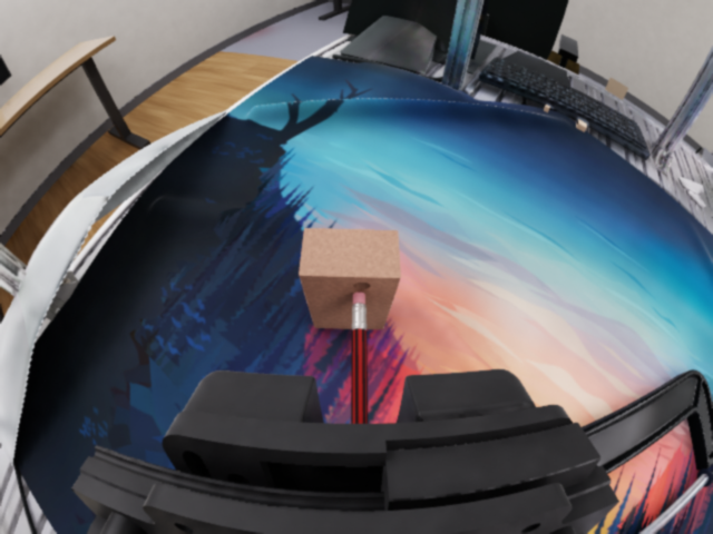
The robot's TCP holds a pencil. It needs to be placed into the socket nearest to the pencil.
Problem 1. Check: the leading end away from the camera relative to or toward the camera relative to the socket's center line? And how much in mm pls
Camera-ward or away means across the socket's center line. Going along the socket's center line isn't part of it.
away, 8.7 mm
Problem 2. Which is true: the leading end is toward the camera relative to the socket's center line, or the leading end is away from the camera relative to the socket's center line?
away
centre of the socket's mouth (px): (361, 285)
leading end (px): (359, 293)
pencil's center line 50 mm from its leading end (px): (359, 381)
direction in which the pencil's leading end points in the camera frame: [0.00, -0.88, 0.48]
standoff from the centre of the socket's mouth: 1.0 mm
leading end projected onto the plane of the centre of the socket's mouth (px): (359, 292)
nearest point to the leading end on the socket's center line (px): (361, 287)
